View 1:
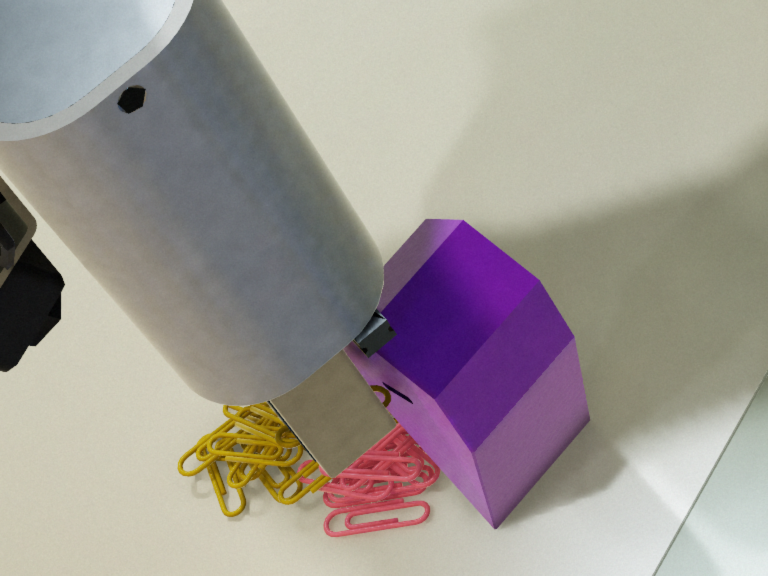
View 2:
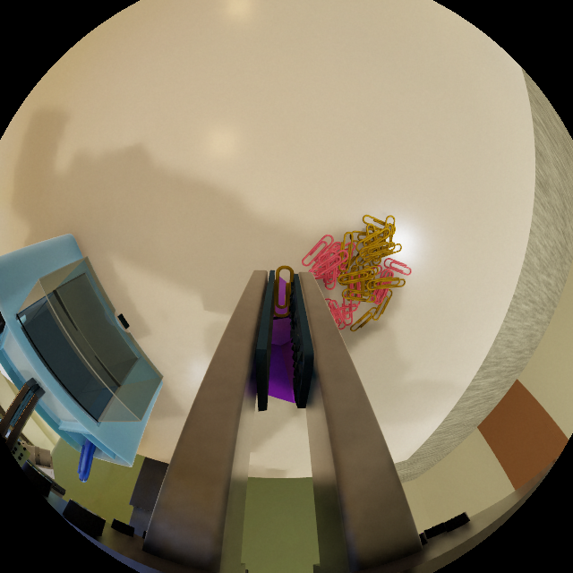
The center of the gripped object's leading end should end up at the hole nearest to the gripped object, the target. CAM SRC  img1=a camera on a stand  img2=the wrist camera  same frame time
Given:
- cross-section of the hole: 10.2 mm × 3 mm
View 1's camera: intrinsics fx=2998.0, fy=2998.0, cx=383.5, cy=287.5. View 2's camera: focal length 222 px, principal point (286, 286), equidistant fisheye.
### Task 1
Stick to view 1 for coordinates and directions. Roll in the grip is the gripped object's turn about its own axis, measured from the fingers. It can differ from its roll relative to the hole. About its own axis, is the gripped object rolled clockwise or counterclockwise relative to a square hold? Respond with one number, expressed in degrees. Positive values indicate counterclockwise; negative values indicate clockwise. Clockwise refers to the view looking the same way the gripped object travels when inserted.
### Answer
-1

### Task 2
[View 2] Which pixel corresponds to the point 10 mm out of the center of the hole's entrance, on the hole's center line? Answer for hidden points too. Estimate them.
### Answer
(276, 298)

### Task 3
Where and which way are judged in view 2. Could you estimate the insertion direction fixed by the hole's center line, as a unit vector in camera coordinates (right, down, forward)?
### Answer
[0.16, 0.91, 0.37]

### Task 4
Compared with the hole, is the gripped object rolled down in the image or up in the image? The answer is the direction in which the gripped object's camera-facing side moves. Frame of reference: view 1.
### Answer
down

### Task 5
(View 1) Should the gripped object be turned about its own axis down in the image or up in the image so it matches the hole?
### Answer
up

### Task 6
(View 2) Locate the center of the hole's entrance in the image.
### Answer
(279, 317)

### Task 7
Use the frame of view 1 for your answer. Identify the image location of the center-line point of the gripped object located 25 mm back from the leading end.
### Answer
(295, 436)

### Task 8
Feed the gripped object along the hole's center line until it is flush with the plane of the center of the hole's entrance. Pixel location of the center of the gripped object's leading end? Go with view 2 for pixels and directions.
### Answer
(281, 319)

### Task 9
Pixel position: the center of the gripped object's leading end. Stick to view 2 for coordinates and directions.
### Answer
(280, 316)

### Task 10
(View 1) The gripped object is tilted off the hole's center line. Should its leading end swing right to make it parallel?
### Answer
no

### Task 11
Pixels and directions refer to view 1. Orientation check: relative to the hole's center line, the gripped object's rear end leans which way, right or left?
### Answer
left

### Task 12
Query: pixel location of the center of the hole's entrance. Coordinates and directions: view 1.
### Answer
(397, 392)

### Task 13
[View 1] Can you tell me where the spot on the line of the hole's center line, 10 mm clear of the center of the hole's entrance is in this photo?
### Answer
(369, 424)

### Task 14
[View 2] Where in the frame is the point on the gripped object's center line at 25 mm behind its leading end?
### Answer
(282, 274)

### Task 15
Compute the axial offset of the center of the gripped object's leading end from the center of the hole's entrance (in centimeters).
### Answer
0.13 cm

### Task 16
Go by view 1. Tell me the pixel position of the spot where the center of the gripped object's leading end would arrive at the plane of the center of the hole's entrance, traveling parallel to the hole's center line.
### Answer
(392, 387)

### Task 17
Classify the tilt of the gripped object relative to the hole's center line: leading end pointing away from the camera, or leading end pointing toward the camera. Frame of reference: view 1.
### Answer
away

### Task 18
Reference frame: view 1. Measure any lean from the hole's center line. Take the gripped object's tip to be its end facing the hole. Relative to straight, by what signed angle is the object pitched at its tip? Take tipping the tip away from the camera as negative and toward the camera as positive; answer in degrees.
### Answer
-8°

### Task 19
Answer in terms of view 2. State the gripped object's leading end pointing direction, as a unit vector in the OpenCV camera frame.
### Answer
[-0.05, 0.75, 0.66]

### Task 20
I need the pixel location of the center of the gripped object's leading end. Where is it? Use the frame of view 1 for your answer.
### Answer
(388, 391)
